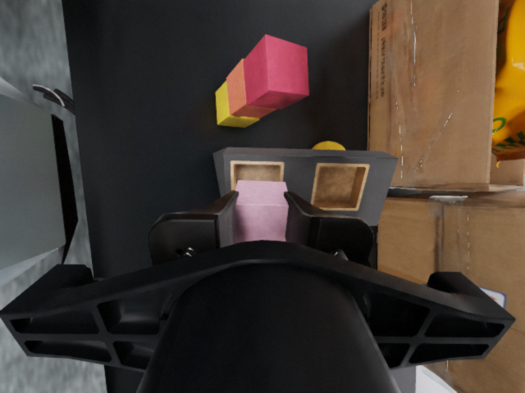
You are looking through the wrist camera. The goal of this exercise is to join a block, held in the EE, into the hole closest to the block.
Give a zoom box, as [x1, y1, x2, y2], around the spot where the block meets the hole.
[180, 130, 310, 260]
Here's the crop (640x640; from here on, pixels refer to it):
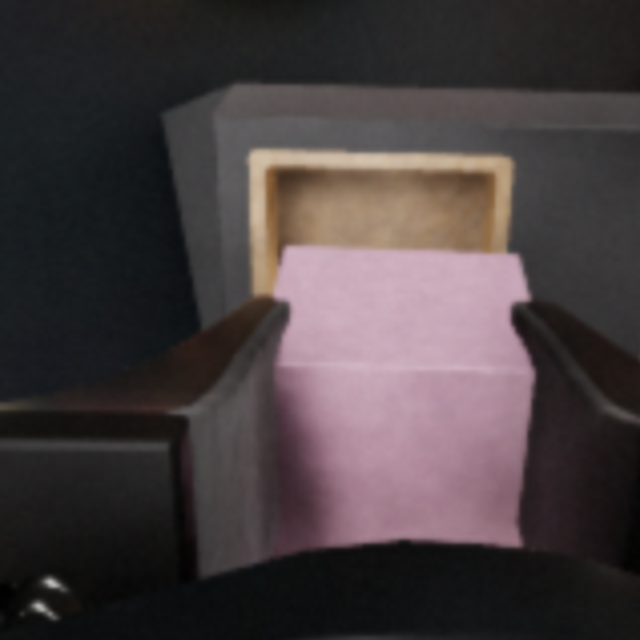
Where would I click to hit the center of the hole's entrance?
(378, 276)
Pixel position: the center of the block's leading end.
(396, 349)
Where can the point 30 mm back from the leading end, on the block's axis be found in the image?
(397, 468)
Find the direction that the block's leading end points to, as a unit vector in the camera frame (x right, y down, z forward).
[-0.01, -0.50, 0.87]
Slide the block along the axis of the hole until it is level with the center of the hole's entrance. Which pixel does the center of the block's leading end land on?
(397, 293)
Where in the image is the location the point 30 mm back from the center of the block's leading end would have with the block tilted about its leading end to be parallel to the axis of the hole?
(396, 454)
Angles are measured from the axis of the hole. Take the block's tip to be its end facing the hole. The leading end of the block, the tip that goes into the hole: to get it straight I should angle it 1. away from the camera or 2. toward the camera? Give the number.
1
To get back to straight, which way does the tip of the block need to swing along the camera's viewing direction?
Away from the camera
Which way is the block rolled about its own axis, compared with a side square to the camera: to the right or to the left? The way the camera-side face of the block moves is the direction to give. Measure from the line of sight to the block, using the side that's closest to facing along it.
Right
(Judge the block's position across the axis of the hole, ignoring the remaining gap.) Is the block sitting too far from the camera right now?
Yes
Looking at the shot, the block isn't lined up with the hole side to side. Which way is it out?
Right
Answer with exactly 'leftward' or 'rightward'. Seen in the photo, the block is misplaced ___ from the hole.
rightward
